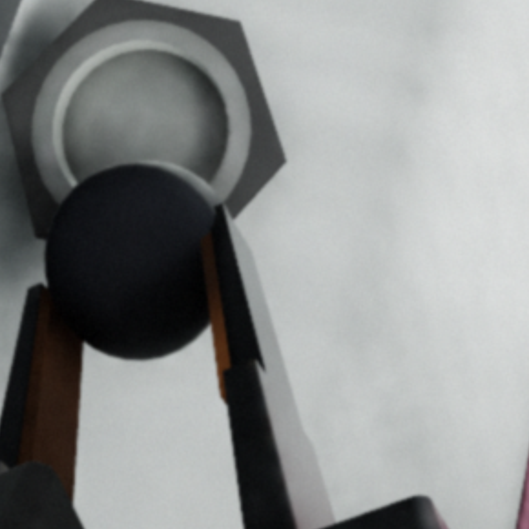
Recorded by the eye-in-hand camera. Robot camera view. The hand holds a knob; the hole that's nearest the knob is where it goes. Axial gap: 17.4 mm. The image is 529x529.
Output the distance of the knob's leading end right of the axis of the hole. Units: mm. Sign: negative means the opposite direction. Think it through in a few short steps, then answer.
Leading end at (151, 250), hole at (140, 126)
Gap along the axis ≈ 17.4 mm
Pushed straight in, it lands at (158, 247)
Its miss has a component of 19.5 px right
Scale that way ≈ 3.61 px/mm
Offset = 19.5 / 3.61 = 5.4 mm
=> +5.4
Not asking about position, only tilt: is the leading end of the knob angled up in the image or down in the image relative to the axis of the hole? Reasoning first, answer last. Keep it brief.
Leading end at (151, 250)
20 mm back along its center line: (128, 263)
If it were straight, that would be at (142, 254)
The difference has a component of 9.1 px down in the image
At about 4.69 px/mm, that's 9.1 / 4.69 = 1.9 mm
Its tail end leans asin(1.9 / 20) = 5° that way, so its leading end points up in the image
=> Up
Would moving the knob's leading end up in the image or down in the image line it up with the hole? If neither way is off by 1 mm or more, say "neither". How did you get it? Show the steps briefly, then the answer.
Leading end at (151, 250), hole at (140, 126)
Gap along the axis ≈ 17.4 mm
Pushed straight in, it lands at (158, 247)
Its miss has a component of 120.7 px down in the image
Scale that way ≈ 3.7 px/mm
Offset = 120.7 / 3.7 = 32.6 mm
=> Up
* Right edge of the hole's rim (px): (229, 126)
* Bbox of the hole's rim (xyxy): [52, 41, 228, 217]
